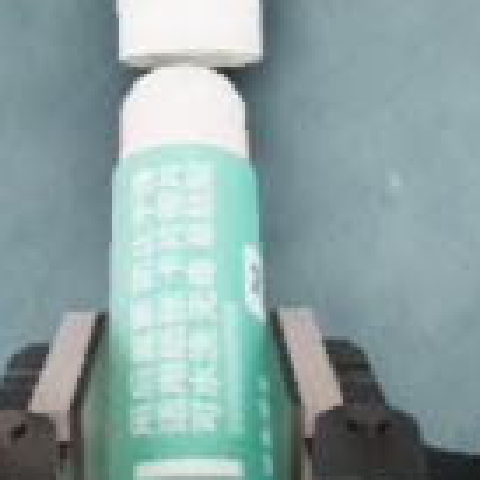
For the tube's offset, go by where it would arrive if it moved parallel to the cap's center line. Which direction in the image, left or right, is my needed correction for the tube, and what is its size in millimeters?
Right, 1.5 mm
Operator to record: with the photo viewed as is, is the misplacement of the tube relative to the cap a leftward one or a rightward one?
Leftward
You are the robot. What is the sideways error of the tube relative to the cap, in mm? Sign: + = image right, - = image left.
-1.5 mm
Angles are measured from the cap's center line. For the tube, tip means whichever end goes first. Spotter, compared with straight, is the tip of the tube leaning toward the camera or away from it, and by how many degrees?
Away from the camera, 30°
